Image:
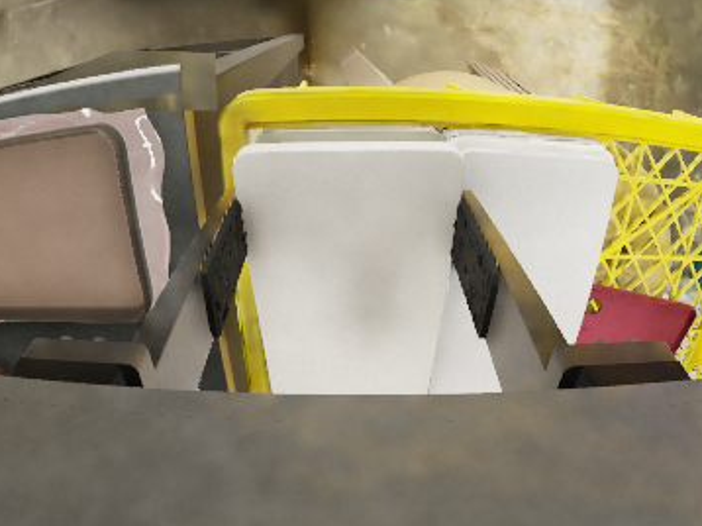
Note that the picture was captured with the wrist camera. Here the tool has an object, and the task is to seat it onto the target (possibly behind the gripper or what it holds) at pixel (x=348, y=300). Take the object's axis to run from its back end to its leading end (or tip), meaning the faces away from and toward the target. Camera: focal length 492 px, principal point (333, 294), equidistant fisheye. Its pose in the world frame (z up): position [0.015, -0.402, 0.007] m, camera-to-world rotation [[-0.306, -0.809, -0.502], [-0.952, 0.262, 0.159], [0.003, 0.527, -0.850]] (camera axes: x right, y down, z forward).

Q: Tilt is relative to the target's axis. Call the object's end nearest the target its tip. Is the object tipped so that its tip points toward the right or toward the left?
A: Its tip points toward the right.
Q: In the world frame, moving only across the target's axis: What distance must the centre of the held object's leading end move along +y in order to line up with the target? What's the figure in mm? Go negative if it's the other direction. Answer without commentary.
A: 0
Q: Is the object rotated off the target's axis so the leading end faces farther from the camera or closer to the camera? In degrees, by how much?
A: Closer, 11 deg
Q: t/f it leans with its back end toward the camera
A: false
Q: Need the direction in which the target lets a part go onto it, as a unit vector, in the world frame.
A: [0.00, 0.00, -1.00]
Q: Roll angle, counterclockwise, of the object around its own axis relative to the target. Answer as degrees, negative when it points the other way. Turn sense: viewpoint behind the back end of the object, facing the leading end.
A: 1
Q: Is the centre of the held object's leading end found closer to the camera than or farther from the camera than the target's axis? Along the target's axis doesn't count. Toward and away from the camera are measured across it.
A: Closer
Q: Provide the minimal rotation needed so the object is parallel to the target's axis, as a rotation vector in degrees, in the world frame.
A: [5, 10, 0]
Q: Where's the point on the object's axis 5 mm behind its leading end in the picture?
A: (349, 328)
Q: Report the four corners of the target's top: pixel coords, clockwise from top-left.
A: (251, 131), (445, 129), (416, 419), (279, 421)
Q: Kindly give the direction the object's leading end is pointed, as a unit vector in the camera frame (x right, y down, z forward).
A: [0.02, -0.68, 0.73]
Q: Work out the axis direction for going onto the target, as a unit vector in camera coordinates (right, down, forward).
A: [0.00, -0.53, 0.85]
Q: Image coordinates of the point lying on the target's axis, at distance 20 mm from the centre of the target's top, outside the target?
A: (350, 327)
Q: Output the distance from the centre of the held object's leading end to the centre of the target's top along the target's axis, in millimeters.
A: 17 mm
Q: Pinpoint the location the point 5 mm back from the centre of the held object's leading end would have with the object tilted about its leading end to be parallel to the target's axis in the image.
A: (349, 326)
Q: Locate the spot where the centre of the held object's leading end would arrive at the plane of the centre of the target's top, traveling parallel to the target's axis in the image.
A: (348, 297)
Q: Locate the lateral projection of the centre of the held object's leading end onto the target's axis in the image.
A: (350, 322)
